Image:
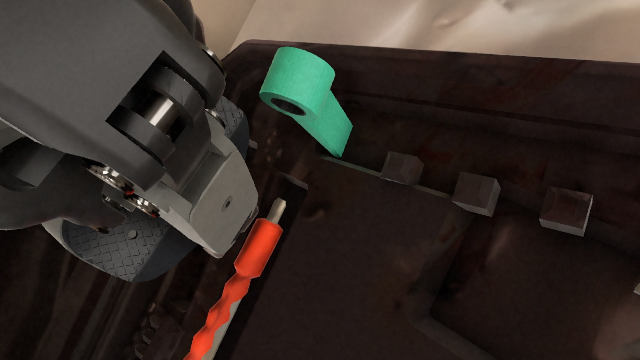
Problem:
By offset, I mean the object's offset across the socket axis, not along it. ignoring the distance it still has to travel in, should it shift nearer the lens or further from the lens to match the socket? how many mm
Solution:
nearer the lens, 2.6 mm
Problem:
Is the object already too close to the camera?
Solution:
No
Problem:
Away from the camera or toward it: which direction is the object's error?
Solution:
Away from the camera.
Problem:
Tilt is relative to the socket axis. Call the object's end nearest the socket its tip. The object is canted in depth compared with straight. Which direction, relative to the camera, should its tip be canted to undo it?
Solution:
Toward the camera
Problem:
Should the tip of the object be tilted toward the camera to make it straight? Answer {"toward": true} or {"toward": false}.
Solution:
{"toward": true}
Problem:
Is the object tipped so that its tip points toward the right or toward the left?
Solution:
Its tip points toward the right.
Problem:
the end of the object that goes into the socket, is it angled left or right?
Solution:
right
